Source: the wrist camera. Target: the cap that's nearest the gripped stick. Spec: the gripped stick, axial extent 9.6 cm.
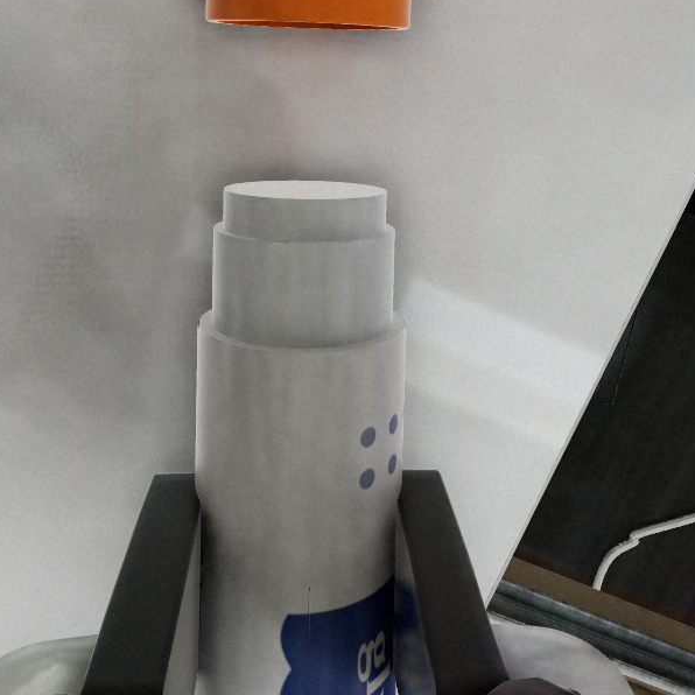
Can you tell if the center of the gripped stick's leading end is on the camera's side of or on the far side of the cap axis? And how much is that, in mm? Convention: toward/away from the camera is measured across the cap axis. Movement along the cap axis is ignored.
Hard to tell from this view: probably between 9.0 mm to the camera's side and 12.0 mm to the far side. A closer look or another angle would help.
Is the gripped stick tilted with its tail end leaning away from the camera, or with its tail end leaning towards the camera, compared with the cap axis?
towards
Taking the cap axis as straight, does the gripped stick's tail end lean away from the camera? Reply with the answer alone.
no
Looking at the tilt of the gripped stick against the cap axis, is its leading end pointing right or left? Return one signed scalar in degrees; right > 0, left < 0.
-1
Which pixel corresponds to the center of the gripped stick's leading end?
[305, 188]
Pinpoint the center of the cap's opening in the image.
[308, 25]
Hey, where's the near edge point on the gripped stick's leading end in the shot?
[305, 199]
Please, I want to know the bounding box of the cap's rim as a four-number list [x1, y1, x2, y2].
[217, 20, 399, 29]
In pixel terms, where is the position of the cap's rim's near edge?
[308, 22]
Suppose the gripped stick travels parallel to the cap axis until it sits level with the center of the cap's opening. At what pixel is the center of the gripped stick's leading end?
[311, 24]
